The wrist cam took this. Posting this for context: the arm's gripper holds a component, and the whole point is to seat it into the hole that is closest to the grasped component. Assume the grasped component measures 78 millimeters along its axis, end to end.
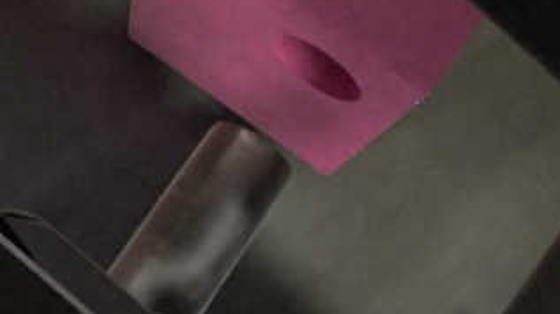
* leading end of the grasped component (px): x=252, y=151
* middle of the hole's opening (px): x=314, y=67
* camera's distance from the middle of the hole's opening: 19.6 cm
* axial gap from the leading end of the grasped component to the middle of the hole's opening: 18.0 mm
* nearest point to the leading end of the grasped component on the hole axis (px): x=253, y=152
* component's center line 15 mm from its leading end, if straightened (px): x=200, y=223
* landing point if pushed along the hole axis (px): x=313, y=66

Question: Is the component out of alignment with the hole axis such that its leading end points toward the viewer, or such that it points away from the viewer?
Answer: away

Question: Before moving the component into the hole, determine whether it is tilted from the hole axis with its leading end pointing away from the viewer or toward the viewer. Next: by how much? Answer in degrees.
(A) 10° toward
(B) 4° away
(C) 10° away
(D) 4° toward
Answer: C

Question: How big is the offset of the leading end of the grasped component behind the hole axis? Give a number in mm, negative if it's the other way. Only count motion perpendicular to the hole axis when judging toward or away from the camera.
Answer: -0.3
